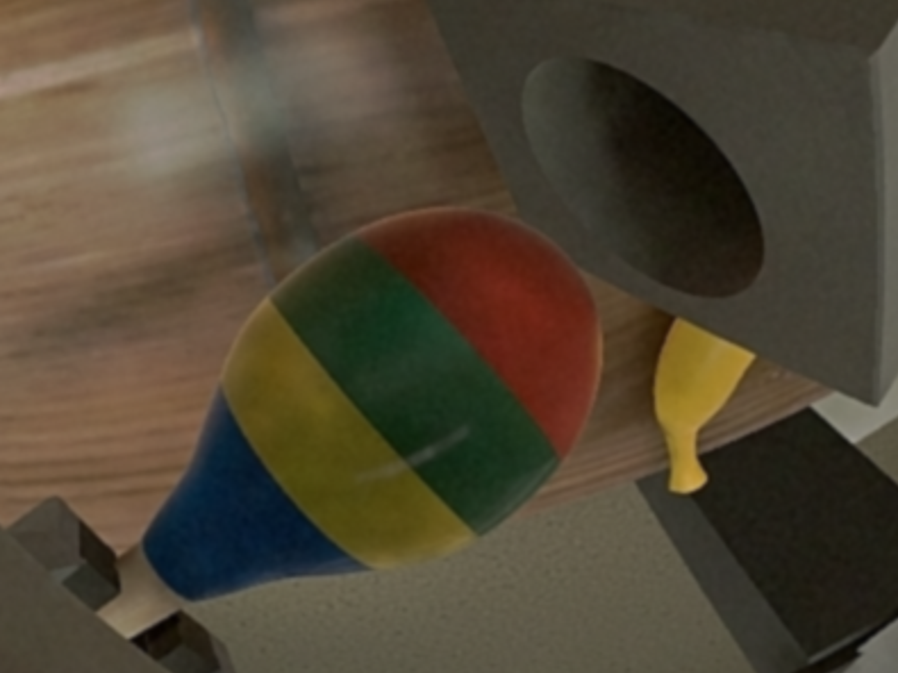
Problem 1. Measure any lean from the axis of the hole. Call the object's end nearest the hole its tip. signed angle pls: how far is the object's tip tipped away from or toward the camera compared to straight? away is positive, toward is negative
-4.6°
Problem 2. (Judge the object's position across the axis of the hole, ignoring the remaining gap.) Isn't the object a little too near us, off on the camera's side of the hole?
No
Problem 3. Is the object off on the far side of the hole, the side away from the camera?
Yes
